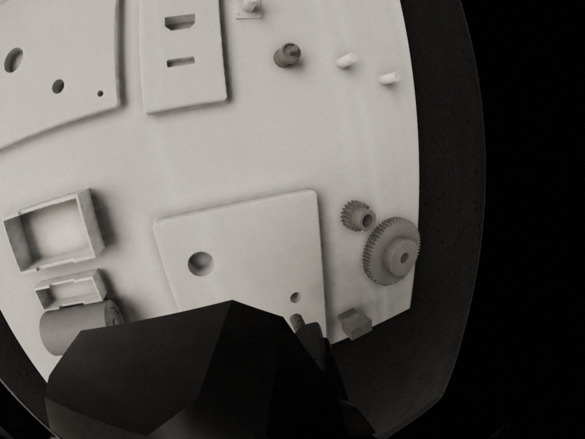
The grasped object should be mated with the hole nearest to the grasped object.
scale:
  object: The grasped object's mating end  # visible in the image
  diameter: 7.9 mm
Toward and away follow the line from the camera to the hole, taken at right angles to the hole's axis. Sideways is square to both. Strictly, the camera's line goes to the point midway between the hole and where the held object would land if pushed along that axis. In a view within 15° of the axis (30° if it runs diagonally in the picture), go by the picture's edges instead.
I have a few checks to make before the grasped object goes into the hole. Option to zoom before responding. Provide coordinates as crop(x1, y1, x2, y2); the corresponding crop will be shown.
crop(240, 260, 340, 360)
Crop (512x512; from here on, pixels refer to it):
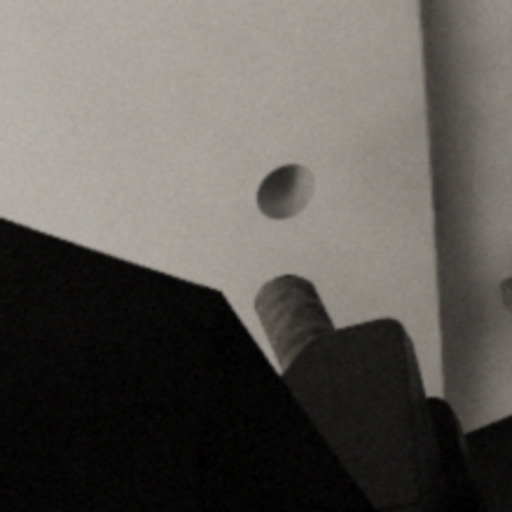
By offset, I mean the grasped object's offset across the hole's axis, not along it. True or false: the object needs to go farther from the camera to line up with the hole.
True
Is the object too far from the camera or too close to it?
Too close to the camera, by 6 mm.
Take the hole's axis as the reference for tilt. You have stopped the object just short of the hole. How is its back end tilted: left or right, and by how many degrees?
Left, 6°
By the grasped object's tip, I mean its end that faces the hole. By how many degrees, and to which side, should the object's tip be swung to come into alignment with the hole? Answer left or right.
6 degrees, left
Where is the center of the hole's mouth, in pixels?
(287, 192)
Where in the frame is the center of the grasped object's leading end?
(284, 298)
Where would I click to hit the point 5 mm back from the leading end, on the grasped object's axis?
(296, 322)
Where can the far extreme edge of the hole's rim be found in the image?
(301, 212)
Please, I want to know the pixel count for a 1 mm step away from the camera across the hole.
5.5
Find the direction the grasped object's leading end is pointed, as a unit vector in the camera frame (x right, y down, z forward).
[-0.27, -0.29, 0.92]
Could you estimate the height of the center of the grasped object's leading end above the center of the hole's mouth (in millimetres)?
25
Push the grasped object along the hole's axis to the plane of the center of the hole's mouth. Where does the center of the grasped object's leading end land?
(218, 197)
